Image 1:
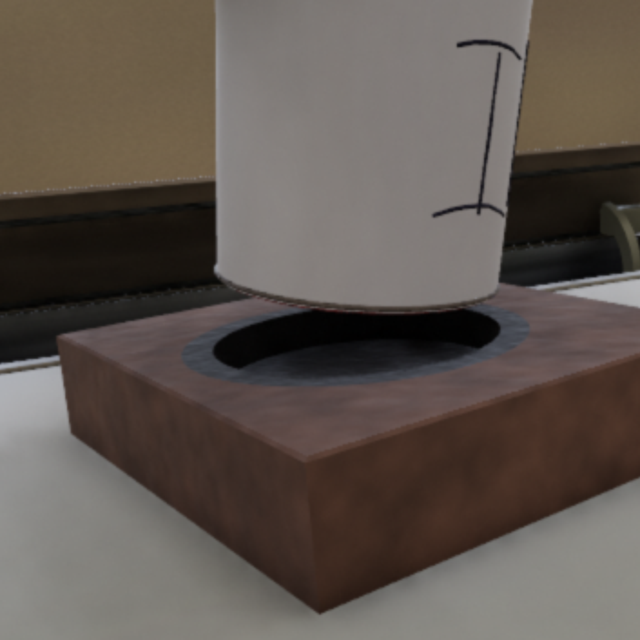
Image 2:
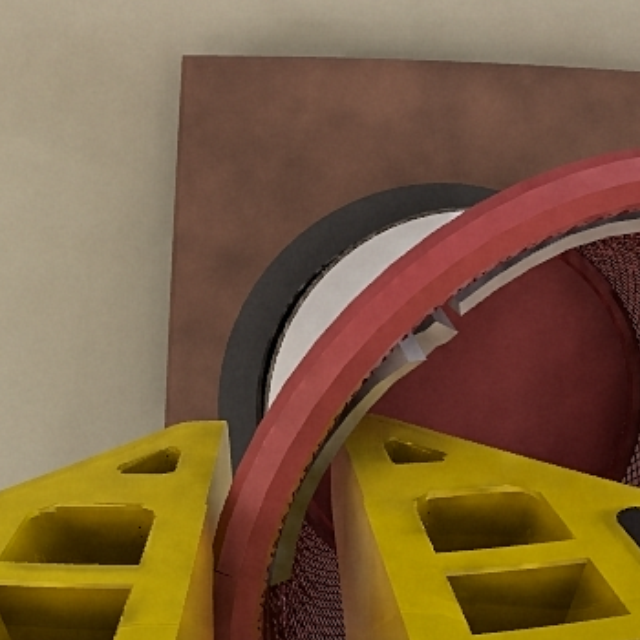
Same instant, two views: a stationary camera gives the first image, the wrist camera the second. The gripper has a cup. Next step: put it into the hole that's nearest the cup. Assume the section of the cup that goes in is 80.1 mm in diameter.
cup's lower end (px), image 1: (359, 281)
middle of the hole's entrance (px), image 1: (358, 335)
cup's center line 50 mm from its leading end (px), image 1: (369, 102)
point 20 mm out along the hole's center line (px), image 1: (353, 265)
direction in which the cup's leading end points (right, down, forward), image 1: [-0.08, 0.97, 0.24]
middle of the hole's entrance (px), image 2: (440, 406)
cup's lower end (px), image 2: (463, 407)
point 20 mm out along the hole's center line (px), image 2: (452, 419)
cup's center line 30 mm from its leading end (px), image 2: (502, 447)
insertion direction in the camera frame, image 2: [0.13, 0.07, 0.99]
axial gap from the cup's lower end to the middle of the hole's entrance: 14.8 mm
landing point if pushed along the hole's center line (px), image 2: (454, 398)
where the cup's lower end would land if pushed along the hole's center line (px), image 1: (363, 332)
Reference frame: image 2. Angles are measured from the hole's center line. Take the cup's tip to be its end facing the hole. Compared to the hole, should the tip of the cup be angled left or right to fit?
Right.
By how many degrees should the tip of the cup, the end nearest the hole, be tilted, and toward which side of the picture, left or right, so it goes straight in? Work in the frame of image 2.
5° to the right
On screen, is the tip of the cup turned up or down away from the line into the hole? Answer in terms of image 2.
up
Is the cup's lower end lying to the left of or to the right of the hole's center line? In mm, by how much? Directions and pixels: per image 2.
right, 2.9 mm
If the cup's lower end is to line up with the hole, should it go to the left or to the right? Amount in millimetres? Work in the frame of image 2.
left, 2.9 mm
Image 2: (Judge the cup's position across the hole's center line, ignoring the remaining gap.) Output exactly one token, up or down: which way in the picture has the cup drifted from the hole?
up
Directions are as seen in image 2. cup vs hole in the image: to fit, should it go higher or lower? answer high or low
low
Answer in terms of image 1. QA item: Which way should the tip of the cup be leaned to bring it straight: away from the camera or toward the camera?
The tip should be leaned 2° toward the camera.
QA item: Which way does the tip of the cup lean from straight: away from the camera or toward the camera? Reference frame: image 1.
The tip leans 2° away from the camera.
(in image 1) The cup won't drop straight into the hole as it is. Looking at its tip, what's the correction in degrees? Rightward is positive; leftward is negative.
+8°
